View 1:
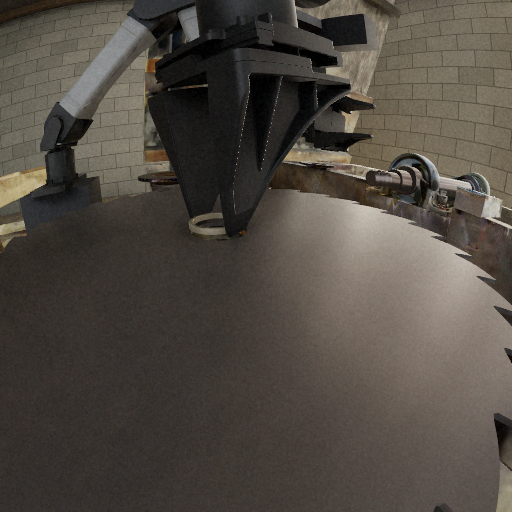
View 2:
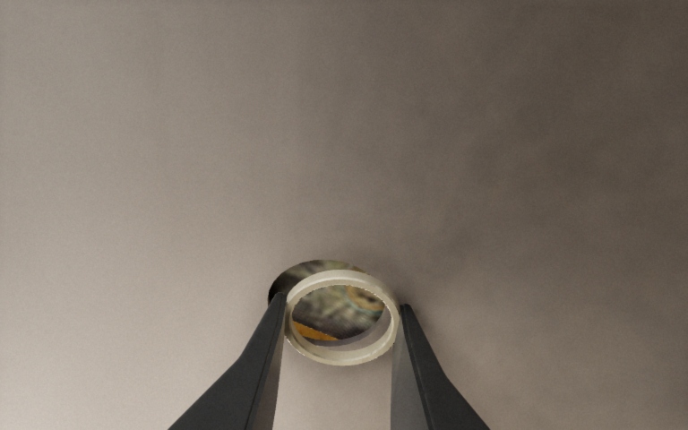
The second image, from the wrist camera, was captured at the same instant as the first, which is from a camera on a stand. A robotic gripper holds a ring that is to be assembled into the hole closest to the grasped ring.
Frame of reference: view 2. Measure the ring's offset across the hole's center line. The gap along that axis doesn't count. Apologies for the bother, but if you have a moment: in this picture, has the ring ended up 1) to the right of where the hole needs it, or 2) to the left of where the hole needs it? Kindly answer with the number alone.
1

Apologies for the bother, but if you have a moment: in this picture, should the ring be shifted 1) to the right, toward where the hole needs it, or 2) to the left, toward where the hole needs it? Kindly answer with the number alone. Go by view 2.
2

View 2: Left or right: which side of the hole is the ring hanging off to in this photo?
right

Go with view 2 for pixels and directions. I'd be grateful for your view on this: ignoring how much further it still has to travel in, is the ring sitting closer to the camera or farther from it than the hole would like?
farther

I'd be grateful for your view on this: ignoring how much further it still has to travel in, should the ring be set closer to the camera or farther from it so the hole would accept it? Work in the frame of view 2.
closer

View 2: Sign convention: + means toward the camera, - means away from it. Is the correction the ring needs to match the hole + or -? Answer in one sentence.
The correction is +.

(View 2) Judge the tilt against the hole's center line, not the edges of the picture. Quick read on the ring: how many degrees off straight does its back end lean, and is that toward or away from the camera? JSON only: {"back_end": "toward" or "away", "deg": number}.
{"back_end": "toward", "deg": 2}

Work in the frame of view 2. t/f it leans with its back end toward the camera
true

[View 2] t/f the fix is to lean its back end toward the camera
false
